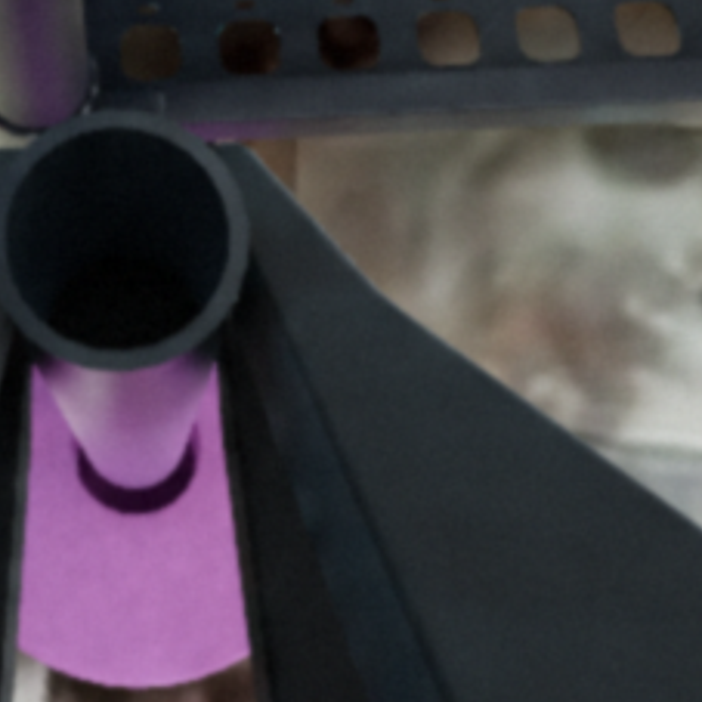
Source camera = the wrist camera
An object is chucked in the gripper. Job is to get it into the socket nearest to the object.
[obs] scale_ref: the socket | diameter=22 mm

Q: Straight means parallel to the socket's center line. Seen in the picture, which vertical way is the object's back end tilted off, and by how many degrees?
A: Down, 2.3°

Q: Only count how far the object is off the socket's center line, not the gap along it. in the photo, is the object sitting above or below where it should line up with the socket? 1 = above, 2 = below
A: 1

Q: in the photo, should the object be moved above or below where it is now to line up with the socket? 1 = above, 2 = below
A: 2
